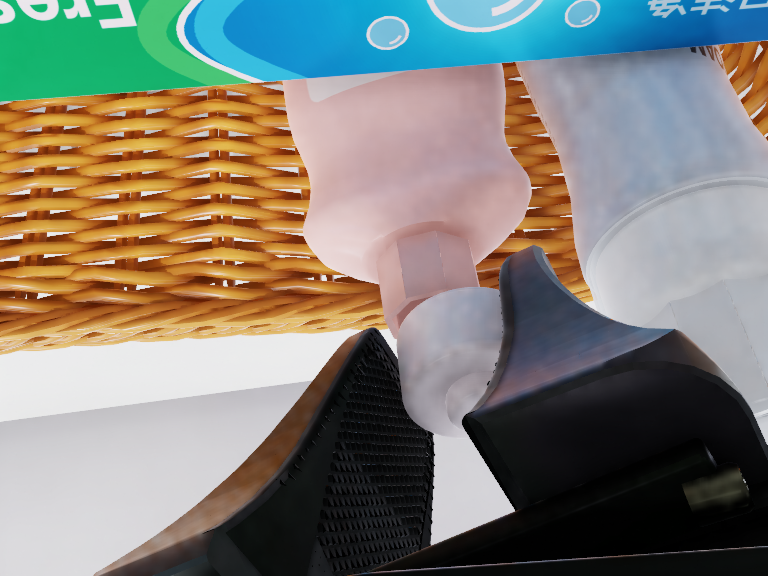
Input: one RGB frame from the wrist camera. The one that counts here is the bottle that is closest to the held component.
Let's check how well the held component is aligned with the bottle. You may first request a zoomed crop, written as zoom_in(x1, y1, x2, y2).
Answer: zoom_in(310, 160, 580, 430)
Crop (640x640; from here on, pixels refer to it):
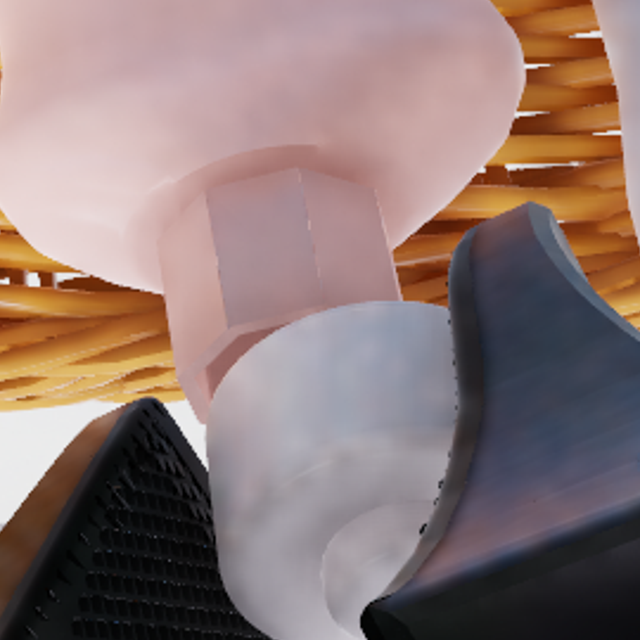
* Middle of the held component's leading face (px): [368, 413]
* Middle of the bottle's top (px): [297, 374]
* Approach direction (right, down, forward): [-0.12, -0.82, 0.55]
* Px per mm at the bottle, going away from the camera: 6.3
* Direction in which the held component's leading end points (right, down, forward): [-0.07, -0.69, 0.72]
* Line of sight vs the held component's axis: 48°
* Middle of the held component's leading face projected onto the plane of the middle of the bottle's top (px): [349, 323]
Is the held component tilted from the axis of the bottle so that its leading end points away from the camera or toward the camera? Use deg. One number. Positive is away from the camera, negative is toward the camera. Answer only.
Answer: +13
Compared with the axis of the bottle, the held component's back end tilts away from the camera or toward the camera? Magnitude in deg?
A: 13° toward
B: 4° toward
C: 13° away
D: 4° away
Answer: A
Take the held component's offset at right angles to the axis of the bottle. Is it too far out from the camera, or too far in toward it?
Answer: Too far in toward the camera, 6.3 mm.
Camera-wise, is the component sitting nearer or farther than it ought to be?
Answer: nearer
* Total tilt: 13°
